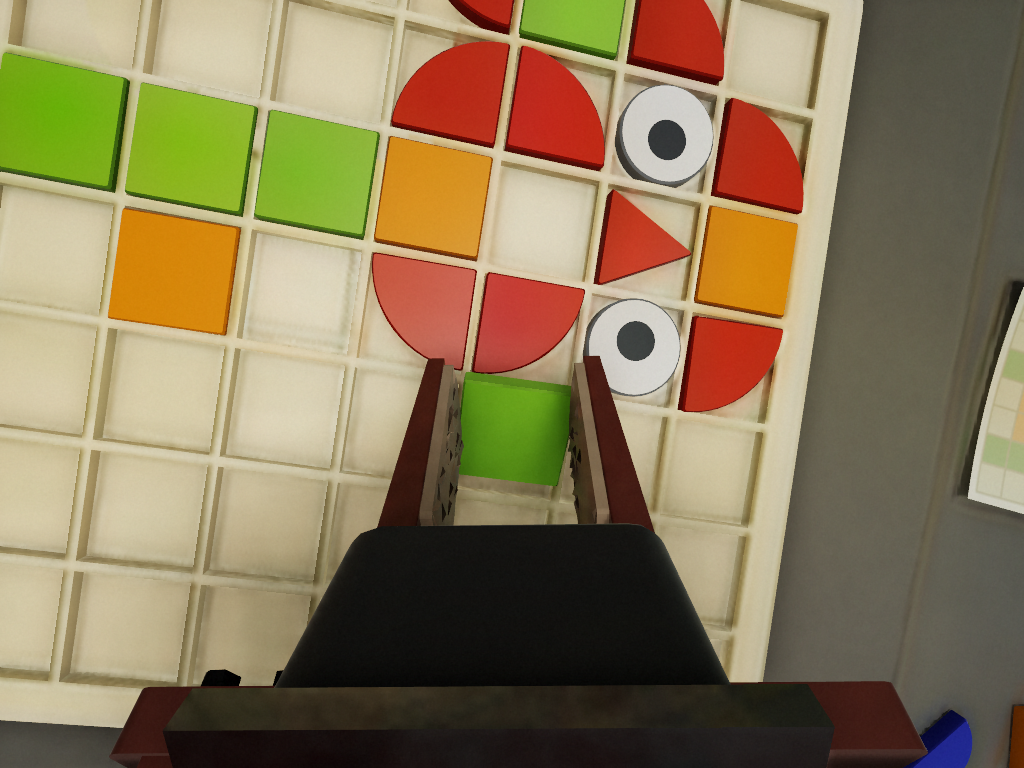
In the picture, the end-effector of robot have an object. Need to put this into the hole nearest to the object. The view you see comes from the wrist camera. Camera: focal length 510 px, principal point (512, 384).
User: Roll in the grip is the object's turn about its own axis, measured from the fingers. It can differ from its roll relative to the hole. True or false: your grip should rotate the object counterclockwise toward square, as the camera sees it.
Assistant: True

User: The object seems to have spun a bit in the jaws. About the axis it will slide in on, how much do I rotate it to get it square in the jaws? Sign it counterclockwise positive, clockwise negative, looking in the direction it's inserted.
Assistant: 10°

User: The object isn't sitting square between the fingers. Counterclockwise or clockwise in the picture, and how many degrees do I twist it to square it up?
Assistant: Counterclockwise, 10°

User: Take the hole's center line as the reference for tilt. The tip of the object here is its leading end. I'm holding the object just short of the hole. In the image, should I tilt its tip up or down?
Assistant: Down

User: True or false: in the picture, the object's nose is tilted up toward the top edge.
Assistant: True

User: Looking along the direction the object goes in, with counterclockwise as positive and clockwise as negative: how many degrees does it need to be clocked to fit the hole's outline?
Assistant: -2°

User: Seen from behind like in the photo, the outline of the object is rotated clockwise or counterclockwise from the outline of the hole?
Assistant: counterclockwise

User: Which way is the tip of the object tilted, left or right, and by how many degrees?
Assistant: Right, 7 degrees

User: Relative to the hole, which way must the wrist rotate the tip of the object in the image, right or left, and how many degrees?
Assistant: Left, 7 degrees

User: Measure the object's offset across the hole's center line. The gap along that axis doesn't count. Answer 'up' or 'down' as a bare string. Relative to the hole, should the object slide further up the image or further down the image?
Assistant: down

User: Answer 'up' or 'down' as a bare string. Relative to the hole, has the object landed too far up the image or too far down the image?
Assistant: up
